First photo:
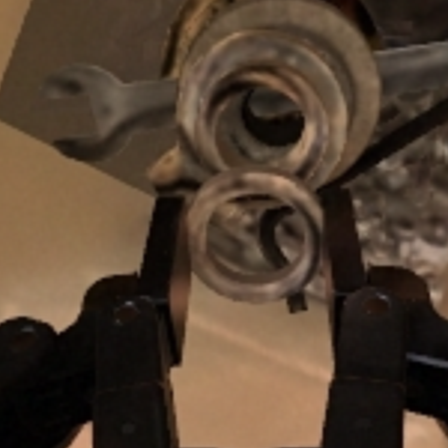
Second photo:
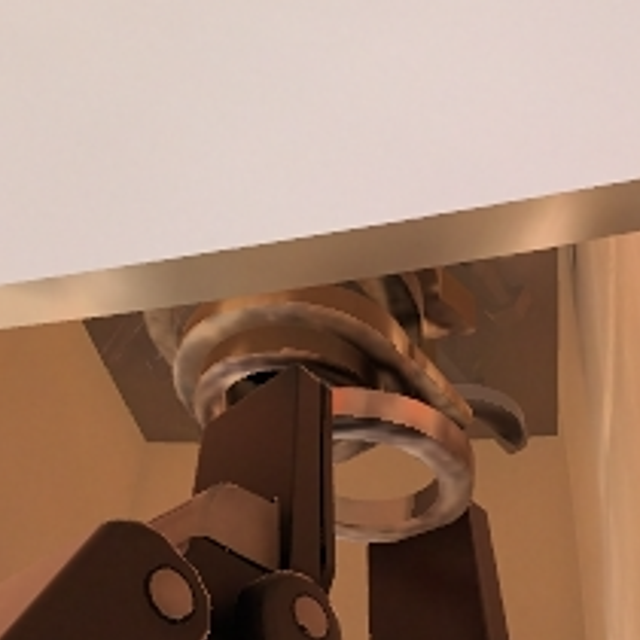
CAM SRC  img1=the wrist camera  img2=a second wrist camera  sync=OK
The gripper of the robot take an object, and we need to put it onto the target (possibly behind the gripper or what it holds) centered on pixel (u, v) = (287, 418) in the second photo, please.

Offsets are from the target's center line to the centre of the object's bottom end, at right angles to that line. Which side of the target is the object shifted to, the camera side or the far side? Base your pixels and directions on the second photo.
The camera side, 13 mm.
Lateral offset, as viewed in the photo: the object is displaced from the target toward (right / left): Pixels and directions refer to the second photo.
Right
